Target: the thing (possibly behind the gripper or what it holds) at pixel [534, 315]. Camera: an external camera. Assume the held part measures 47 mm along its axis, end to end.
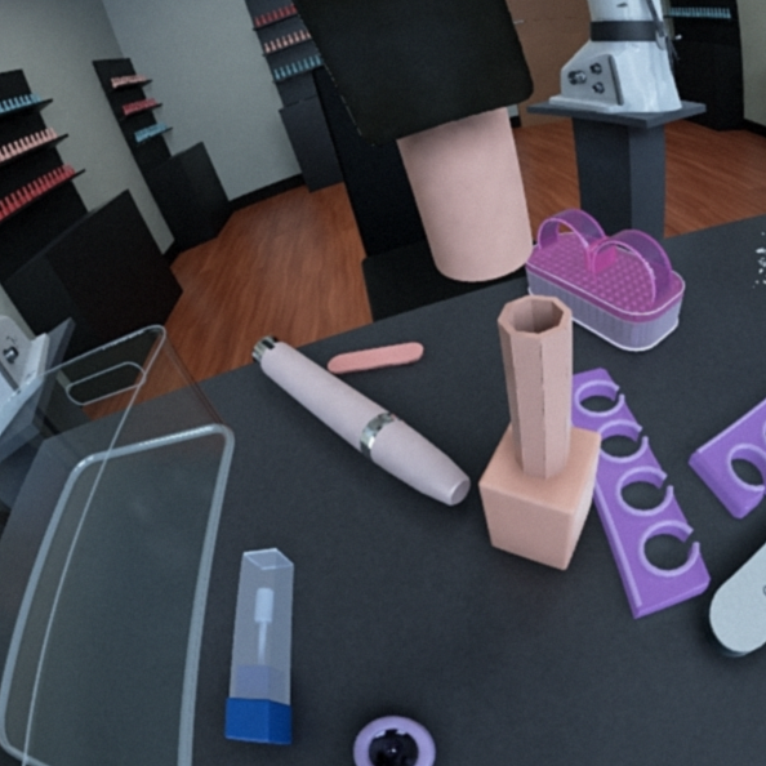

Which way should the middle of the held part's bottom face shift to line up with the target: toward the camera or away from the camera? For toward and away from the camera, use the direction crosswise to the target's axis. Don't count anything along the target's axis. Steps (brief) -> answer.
Bottom at (483, 250), target at (534, 315)
Gap along the axis ≈ 11.3 mm
Pushed straight on, it lands at (492, 302)
Its miss has a component of 18.1 px away from the camera
Scale that way ≈ 3.06 px/mm
Offset = 18.1 / 3.06 = 5.9 mm
Answer: Toward
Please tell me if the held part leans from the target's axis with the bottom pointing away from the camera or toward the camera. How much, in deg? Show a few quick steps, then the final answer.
If it were straight, the held part would be seen about 63° from end-on
It's seen about 57° from end-on
Its upper end leans 63 - 57 = 6° toward the camera, so its bottom points away from the camera
Answer: Away, 6°
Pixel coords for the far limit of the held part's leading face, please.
(481, 226)
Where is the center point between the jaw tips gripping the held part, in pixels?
(447, 97)
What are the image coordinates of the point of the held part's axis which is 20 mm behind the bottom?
(457, 148)
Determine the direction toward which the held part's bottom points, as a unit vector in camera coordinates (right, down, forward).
[0.30, 0.65, 0.69]
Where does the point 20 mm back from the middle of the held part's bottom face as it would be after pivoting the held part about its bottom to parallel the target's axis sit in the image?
(461, 143)
